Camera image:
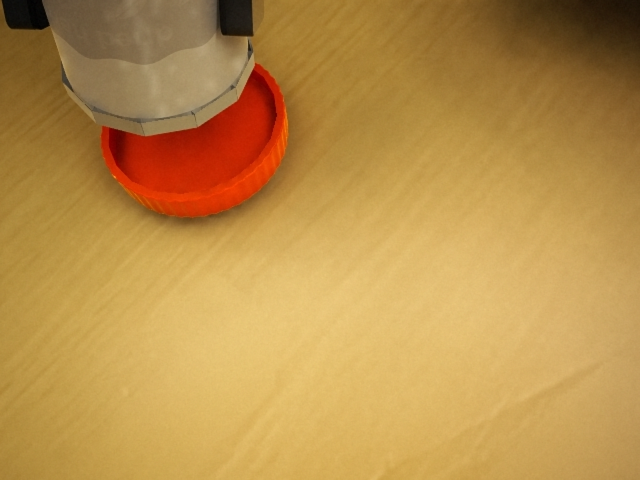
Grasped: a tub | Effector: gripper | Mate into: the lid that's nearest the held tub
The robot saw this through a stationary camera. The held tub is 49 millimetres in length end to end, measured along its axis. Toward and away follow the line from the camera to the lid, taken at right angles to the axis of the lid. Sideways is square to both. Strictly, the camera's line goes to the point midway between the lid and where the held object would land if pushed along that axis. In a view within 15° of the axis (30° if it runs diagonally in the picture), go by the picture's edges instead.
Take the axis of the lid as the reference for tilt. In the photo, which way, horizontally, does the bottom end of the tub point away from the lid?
Left
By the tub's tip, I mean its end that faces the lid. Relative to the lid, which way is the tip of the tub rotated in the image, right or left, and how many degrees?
Left, 8 degrees
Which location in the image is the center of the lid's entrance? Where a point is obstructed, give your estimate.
[191, 120]
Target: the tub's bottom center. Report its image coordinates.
[160, 62]
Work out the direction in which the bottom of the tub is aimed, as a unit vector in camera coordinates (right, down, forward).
[-0.01, 0.50, 0.86]
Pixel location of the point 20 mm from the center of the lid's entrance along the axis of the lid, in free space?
[168, 70]
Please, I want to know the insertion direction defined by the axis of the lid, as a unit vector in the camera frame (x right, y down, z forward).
[0.12, 0.47, 0.88]
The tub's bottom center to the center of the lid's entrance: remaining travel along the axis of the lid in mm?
23.6 mm
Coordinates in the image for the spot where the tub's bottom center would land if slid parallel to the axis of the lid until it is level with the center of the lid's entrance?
[188, 122]
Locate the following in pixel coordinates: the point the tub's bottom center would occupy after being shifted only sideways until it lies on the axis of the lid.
[164, 59]
